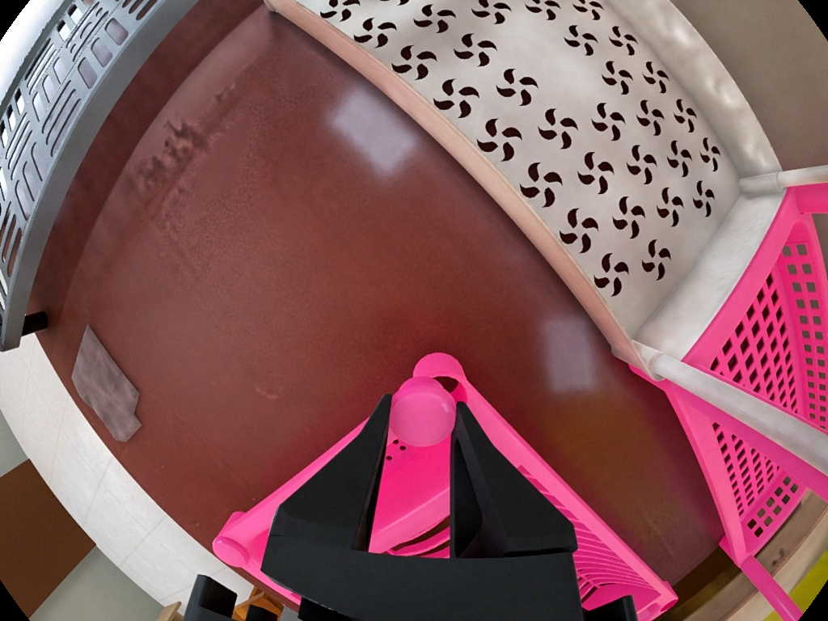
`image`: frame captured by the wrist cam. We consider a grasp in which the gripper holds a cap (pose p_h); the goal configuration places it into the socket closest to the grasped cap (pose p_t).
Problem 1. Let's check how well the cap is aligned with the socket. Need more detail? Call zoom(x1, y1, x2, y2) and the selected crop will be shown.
zoom(340, 340, 490, 490)
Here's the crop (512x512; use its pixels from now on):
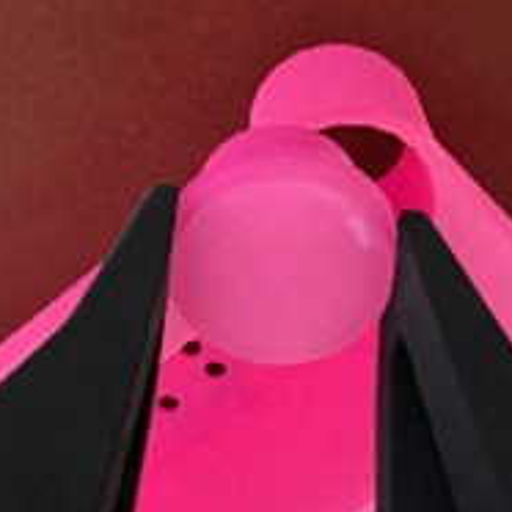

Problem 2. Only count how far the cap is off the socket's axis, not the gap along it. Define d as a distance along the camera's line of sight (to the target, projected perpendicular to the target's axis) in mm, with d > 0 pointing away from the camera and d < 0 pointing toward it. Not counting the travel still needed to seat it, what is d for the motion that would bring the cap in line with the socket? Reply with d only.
2.9

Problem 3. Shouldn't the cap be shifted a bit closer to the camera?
No

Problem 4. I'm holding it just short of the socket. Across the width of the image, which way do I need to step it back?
To the right.

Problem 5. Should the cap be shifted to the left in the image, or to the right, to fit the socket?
It should be shifted to the right.

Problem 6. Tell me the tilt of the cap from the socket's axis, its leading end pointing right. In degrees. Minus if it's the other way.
-0.1

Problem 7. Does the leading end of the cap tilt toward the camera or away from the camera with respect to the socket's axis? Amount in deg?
5.0° toward

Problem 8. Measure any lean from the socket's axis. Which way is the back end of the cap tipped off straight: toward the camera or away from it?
The back end is tipped away from the camera.

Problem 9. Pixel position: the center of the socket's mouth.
(349, 204)

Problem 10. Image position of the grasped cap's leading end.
(278, 196)

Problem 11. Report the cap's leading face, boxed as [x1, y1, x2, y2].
[197, 124, 359, 264]

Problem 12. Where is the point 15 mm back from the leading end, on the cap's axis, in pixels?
(280, 255)

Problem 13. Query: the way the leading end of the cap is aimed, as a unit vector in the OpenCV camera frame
[0.00, -0.25, 0.97]

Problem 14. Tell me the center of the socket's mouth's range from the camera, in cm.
16.1 cm

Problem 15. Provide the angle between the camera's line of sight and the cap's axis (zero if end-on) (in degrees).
29.3

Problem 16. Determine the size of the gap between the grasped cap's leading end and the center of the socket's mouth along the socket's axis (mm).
1.7

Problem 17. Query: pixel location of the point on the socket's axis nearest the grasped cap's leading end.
(350, 209)

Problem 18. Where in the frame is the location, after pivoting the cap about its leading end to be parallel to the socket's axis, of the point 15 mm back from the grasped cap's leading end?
(279, 246)

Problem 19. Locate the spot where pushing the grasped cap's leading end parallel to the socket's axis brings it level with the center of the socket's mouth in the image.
(278, 191)
